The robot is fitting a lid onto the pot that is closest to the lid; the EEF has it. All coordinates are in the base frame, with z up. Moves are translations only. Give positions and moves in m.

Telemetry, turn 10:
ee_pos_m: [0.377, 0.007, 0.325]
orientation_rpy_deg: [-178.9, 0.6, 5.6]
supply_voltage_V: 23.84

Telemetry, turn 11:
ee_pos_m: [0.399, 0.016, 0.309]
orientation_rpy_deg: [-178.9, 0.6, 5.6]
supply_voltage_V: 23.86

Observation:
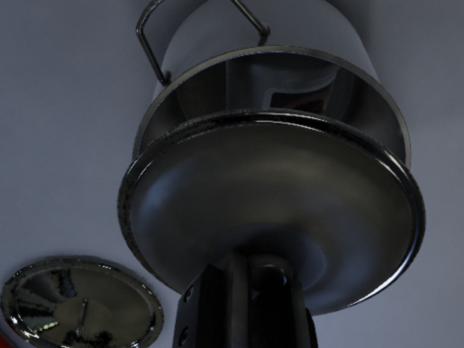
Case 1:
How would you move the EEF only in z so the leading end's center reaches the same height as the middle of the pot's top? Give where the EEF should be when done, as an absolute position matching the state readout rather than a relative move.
[0.399, 0.016, 0.288]

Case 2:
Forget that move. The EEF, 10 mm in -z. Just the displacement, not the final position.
[0.000, 0.000, -0.010]

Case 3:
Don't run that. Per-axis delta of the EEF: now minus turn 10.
[0.022, 0.009, -0.016]
